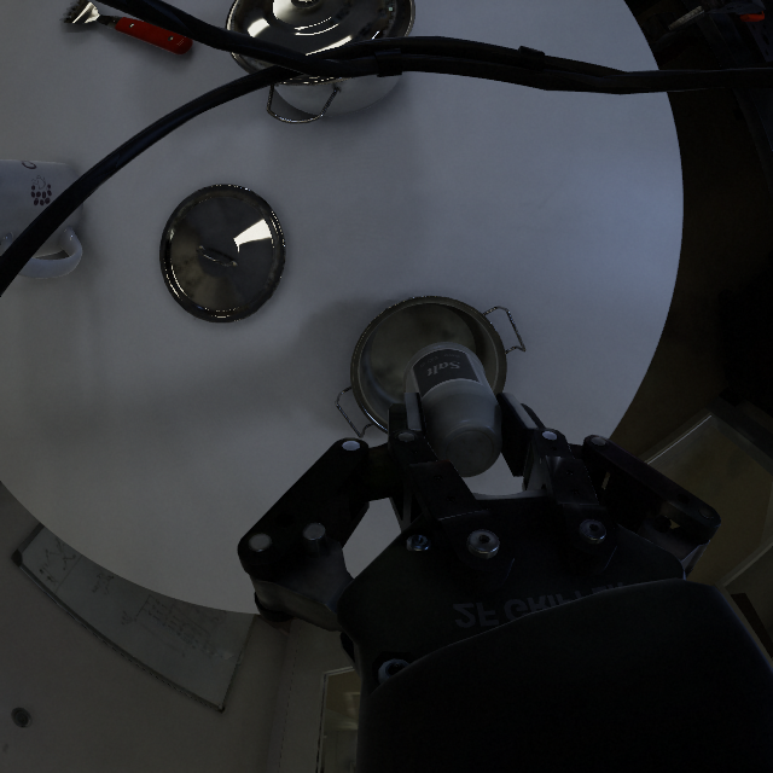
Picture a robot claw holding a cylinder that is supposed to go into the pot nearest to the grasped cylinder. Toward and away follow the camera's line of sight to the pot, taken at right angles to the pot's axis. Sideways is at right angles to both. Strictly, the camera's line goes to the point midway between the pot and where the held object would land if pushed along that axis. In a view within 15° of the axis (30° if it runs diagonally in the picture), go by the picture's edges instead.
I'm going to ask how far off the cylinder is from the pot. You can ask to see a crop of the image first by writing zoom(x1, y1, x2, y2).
zoom(220, 230, 530, 540)
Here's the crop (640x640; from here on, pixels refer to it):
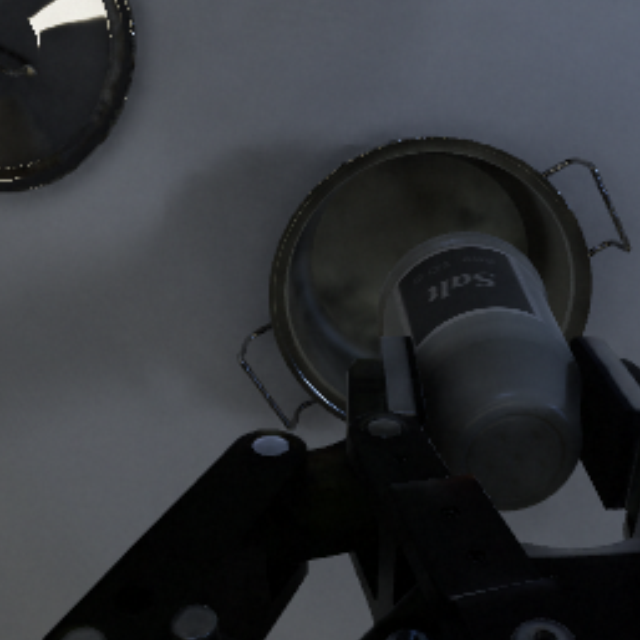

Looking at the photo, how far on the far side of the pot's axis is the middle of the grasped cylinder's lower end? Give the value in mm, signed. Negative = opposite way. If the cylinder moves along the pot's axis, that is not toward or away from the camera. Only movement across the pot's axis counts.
-5.5

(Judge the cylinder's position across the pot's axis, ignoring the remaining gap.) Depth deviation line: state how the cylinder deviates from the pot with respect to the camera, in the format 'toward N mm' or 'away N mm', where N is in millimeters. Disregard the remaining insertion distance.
toward 5.5 mm

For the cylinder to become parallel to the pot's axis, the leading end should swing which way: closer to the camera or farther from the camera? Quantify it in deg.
0°

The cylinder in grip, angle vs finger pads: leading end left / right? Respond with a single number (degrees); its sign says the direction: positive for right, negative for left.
0

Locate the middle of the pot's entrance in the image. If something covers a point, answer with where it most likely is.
(433, 301)

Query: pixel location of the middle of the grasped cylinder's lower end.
(461, 312)

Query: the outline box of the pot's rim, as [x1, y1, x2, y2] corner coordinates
[276, 145, 584, 436]

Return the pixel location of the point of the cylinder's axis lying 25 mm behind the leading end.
(476, 352)

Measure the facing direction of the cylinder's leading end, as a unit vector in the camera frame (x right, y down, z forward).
[0.00, -0.39, 0.92]

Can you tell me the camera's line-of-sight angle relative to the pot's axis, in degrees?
23

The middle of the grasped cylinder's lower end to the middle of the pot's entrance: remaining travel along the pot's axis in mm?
27.3 mm

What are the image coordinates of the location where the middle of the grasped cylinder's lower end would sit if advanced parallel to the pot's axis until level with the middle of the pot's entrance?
(447, 278)

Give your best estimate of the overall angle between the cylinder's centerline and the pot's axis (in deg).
0
